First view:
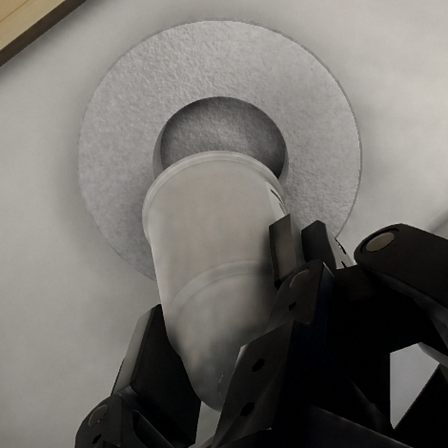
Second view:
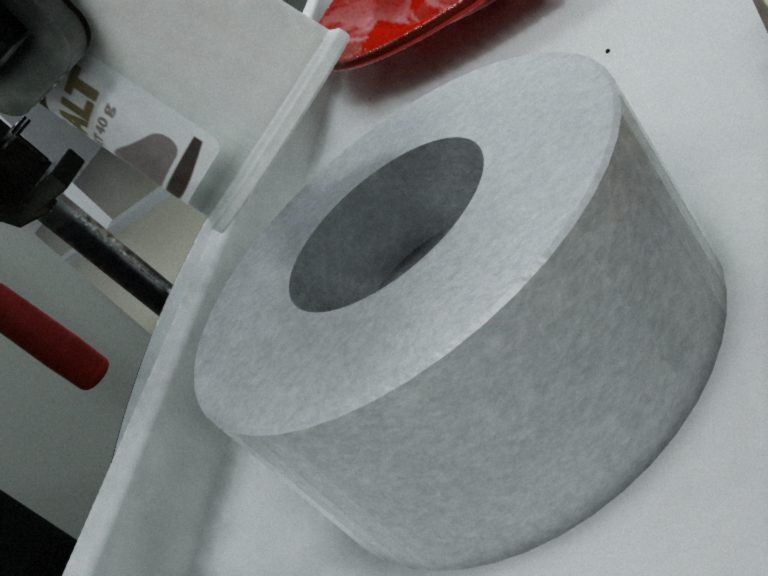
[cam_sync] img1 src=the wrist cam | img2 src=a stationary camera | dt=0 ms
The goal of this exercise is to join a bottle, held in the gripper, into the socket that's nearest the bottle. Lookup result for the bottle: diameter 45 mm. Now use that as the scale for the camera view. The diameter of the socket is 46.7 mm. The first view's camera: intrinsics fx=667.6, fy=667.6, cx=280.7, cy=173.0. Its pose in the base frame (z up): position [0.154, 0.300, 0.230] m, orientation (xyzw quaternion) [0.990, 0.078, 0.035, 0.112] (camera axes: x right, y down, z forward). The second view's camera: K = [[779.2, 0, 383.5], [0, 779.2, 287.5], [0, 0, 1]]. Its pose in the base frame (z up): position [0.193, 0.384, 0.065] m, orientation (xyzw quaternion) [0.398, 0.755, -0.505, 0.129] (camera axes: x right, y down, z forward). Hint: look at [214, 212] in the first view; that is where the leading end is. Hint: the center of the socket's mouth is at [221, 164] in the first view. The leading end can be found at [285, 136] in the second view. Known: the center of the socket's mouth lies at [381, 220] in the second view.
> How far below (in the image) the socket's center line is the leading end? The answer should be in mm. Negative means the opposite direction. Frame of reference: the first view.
11

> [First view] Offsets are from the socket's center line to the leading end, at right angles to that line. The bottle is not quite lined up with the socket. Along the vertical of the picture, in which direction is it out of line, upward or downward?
Downward

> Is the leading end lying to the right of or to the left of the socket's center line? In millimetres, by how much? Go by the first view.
1 mm left

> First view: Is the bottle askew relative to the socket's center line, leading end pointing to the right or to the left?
left

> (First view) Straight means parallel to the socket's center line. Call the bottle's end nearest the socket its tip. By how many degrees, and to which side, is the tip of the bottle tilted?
9° to the left

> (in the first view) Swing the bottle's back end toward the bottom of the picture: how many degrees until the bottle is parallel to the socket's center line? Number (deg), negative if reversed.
-17

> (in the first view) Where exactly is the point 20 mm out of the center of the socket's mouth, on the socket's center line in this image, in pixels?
[218, 177]

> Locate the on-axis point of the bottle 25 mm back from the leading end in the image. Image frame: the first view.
[225, 260]

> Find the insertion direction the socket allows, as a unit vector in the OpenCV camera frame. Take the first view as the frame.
[-0.05, -0.23, 0.97]

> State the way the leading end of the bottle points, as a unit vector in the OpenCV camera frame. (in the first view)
[-0.20, -0.50, 0.84]

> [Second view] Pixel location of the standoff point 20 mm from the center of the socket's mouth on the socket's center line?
[315, 143]

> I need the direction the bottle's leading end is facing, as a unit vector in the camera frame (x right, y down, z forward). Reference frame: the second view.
[0.82, 0.52, 0.24]

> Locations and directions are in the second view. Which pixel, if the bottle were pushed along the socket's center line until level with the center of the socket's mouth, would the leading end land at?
[355, 216]

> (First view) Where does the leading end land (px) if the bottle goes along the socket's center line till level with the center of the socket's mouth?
[217, 194]
